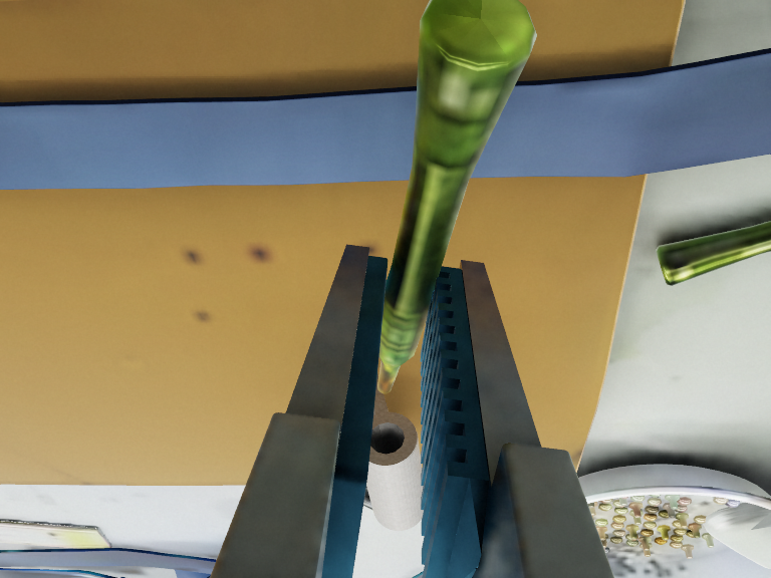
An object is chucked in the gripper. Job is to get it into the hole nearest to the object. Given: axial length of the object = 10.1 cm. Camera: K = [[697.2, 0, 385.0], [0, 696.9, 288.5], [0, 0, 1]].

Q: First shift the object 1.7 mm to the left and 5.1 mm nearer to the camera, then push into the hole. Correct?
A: Not yet. That move goes the wrong way. Tilt the object's rear end 7.8° to the left and 17.5° further from the camera, pivoting on its leading end. Move the object 1.7 mm to the left and 5.1 mm further from the camera. Then push it straight in.

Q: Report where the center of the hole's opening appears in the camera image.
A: (386, 438)

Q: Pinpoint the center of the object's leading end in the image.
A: (384, 386)

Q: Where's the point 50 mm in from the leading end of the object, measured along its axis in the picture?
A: (412, 281)

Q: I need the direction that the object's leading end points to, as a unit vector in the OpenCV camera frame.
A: [-0.08, 0.45, 0.89]

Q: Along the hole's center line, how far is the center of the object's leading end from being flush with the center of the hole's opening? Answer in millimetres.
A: 29.5 mm

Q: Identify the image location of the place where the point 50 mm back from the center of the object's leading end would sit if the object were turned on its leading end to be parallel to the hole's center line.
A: (354, 213)

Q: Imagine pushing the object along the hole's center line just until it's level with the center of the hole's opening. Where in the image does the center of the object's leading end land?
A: (396, 454)
